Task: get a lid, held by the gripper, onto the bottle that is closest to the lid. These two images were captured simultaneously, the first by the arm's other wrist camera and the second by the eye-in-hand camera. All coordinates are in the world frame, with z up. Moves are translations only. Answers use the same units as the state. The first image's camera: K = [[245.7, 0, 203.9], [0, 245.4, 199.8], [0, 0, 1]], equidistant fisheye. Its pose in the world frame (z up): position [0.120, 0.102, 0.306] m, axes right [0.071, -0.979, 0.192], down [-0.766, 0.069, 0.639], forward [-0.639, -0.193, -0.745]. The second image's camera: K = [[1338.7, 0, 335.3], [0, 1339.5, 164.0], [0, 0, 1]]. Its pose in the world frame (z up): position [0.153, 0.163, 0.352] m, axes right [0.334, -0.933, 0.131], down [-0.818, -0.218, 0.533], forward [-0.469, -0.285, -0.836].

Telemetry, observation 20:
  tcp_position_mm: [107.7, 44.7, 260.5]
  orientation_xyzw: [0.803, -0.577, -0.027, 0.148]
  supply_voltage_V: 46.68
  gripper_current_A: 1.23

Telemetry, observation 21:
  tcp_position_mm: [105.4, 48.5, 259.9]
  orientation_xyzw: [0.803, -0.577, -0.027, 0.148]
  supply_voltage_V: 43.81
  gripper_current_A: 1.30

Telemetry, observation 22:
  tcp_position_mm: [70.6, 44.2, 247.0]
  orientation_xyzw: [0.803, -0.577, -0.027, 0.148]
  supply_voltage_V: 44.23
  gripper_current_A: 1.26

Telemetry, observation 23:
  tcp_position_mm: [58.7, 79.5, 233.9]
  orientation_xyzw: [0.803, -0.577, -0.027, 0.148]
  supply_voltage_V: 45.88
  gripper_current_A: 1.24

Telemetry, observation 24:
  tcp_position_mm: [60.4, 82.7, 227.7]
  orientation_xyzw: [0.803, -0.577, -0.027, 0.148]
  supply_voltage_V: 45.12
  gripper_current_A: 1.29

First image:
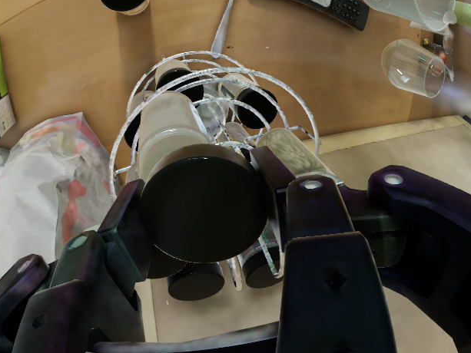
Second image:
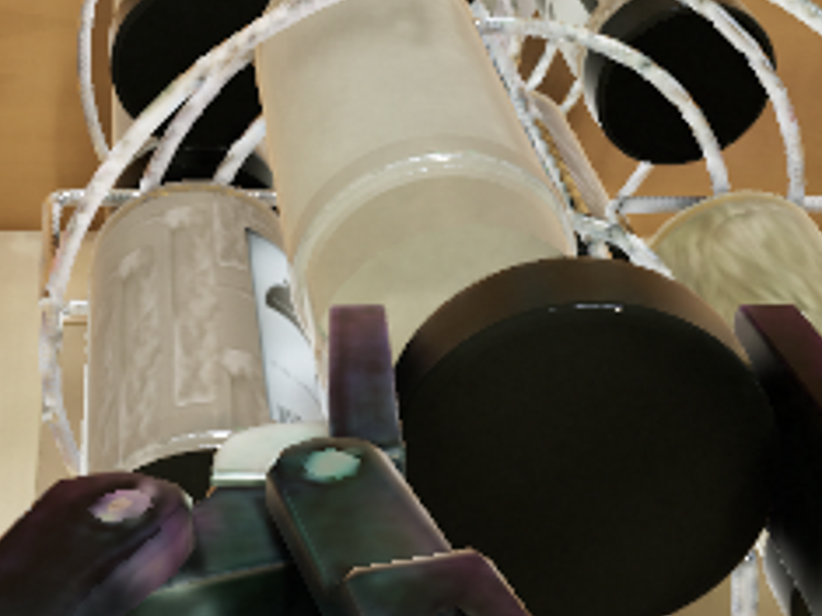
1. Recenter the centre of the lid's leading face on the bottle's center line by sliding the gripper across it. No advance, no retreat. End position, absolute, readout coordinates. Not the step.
[51.5, 88.3, 227.7]
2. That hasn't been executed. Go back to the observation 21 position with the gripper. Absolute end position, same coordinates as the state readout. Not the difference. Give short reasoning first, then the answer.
Now at [60.4, 82.7, 227.7]
Move by [45.0, -34.2, 32.2]
x: 60.4 + 45.0 = 105.4
y: 82.7 - 34.2 = 48.5
z: 227.7 + 32.2 = 259.9
So: [105.4, 48.5, 259.9]
